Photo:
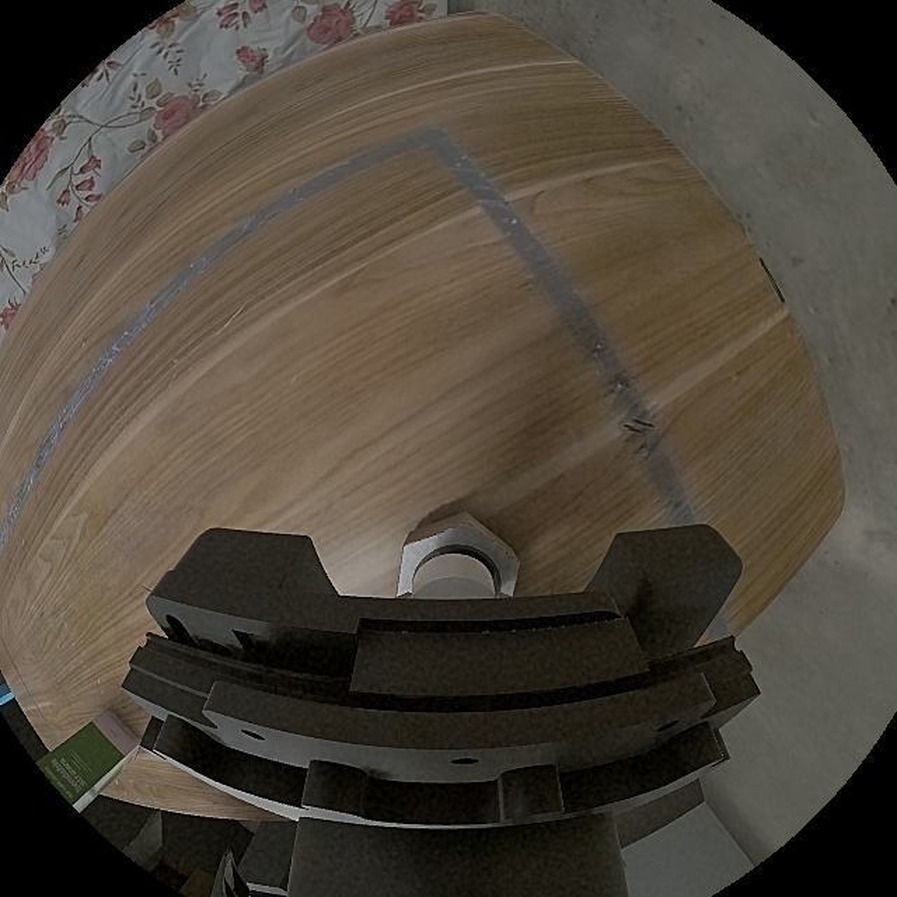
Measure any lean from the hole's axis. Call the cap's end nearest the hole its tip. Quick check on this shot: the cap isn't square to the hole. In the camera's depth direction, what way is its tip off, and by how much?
Toward the camera, 13°
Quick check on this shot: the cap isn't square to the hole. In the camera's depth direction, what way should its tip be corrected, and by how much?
Away from the camera, 13°
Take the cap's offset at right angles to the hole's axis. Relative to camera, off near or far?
Near
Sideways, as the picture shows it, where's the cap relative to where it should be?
Too far left
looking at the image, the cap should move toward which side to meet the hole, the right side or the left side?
the right side
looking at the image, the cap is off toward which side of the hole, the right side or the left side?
the left side
